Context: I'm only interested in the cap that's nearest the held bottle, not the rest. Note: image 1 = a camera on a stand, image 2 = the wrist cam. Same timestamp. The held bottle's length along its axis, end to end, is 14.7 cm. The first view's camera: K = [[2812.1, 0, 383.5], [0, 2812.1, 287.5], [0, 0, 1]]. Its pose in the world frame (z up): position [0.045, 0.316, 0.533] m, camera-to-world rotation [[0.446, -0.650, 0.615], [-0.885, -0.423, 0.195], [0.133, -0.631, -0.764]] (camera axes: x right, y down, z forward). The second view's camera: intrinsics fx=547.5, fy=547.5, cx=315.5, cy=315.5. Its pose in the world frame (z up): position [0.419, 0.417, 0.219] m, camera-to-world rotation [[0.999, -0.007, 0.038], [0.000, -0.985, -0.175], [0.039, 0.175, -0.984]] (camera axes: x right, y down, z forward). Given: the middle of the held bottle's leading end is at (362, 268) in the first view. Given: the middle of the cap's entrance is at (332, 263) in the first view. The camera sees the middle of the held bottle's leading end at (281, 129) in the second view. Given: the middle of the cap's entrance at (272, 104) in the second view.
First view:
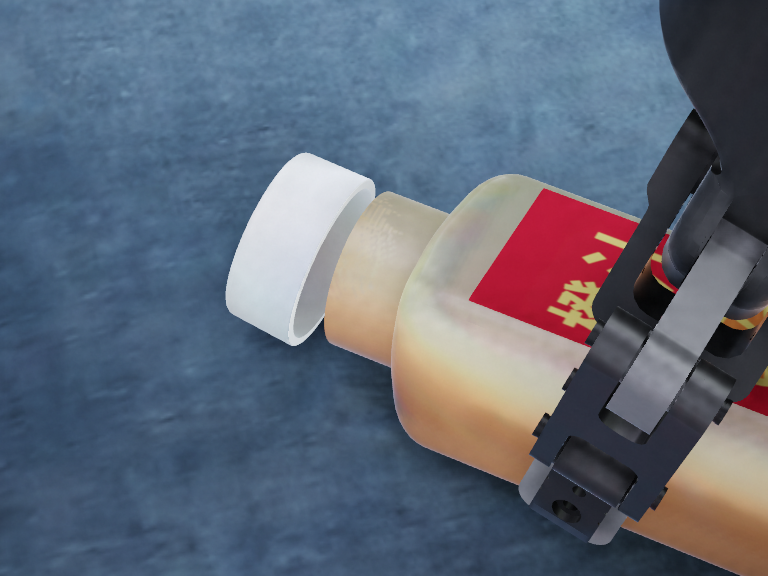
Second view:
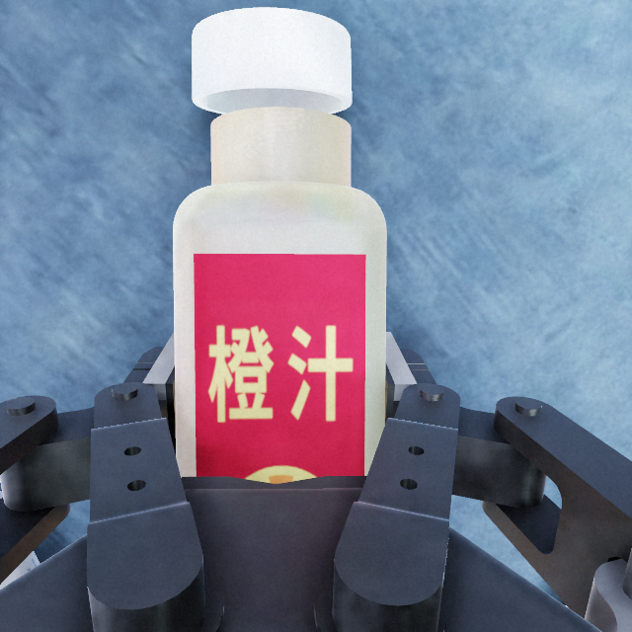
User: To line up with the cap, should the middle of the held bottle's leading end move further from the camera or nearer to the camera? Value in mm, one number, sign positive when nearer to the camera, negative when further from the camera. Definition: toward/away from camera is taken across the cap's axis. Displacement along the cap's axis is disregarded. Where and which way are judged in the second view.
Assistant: -0.3

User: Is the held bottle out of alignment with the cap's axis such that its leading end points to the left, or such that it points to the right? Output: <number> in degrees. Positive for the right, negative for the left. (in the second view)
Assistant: 0

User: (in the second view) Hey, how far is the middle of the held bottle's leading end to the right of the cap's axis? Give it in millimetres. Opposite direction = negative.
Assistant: 2.1

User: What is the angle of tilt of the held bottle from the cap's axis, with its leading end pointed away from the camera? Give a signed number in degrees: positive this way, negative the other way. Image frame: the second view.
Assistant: 7
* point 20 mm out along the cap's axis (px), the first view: (415, 302)
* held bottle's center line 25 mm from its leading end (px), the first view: (467, 308)
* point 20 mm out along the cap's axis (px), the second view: (274, 186)
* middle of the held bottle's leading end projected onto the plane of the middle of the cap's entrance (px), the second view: (281, 104)
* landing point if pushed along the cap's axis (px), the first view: (337, 256)

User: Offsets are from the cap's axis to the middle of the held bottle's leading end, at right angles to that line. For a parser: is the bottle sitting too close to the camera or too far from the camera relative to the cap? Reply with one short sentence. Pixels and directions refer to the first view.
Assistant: It is too far from the camera.

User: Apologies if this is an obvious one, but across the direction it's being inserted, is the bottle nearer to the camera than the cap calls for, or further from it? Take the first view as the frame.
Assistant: further

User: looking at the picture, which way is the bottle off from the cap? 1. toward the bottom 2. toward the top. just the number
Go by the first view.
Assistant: 2
